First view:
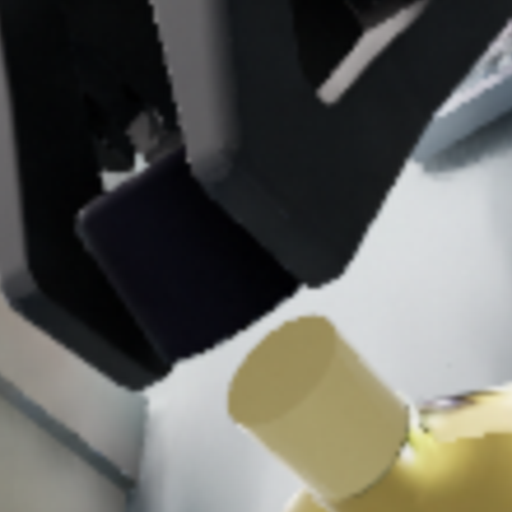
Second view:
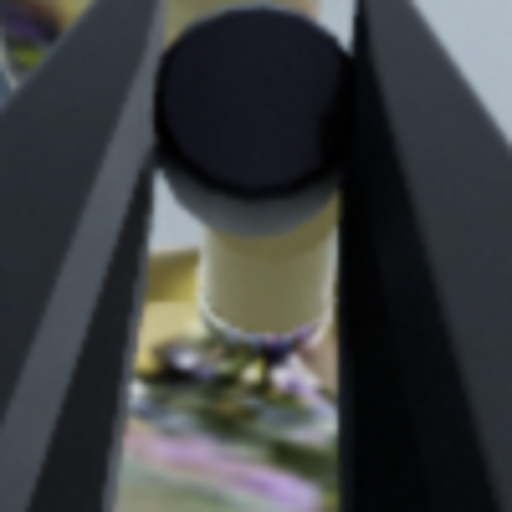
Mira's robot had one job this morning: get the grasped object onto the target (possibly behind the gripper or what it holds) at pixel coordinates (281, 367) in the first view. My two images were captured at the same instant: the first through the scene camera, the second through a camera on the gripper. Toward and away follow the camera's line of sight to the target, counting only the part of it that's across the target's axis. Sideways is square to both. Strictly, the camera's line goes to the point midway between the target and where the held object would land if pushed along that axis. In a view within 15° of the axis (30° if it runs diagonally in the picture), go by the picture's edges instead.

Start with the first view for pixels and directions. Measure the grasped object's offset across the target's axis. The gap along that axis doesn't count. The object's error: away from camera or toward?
Toward the camera.
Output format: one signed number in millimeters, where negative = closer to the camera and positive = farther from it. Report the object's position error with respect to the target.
-1.2
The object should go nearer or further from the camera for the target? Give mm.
Further, 1.2 mm.
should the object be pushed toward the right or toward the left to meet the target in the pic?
toward the left
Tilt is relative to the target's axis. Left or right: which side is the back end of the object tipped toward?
Right
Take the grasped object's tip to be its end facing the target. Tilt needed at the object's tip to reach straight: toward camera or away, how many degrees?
Away, 21.2°
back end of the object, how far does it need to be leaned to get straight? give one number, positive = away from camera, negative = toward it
-21.2°
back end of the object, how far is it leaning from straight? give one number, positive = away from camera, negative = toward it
+21.2°
